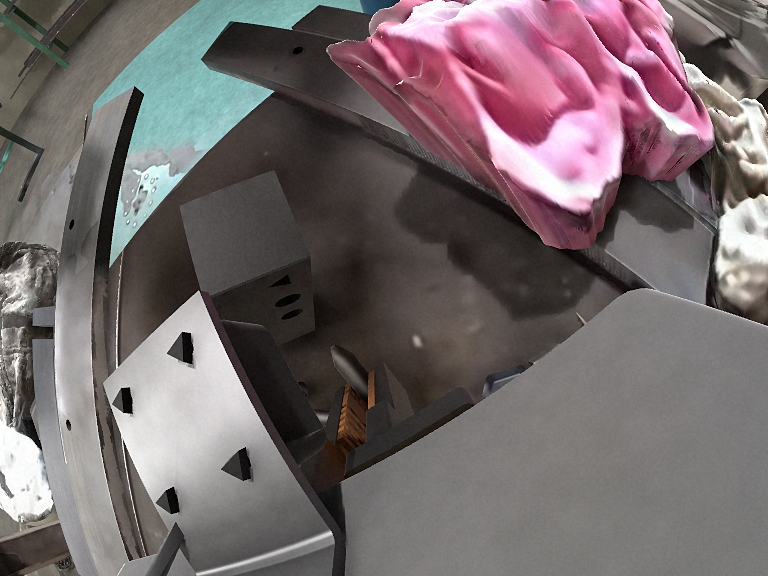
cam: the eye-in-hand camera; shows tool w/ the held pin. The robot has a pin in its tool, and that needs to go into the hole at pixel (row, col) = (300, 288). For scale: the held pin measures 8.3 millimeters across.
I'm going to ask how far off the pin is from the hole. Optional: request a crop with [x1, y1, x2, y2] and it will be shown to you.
[240, 250, 390, 400]
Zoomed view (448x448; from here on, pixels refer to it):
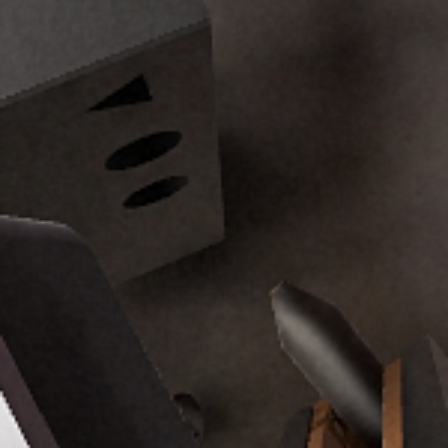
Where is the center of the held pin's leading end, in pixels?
(278, 287)
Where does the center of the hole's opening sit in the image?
(143, 150)
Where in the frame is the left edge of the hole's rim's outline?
(104, 167)
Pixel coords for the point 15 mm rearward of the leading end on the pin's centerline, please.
(352, 380)
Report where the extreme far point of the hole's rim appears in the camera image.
(149, 161)
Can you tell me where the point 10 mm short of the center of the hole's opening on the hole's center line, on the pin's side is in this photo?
(178, 233)
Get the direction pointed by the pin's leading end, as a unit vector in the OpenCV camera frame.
[-0.58, -0.80, -0.15]
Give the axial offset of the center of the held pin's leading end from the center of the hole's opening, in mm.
17.5
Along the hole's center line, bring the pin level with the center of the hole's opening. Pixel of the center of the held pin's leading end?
(221, 159)
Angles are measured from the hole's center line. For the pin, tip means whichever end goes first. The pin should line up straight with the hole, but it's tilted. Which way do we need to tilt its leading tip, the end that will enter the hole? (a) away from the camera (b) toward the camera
a
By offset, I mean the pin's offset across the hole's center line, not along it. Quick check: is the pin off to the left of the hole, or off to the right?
It's off to the right.
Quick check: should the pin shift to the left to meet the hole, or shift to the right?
It should shift to the left.
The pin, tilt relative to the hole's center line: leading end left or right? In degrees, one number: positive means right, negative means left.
-13.9
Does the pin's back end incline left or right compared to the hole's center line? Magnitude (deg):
13.9° right
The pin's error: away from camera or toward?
Away from the camera.
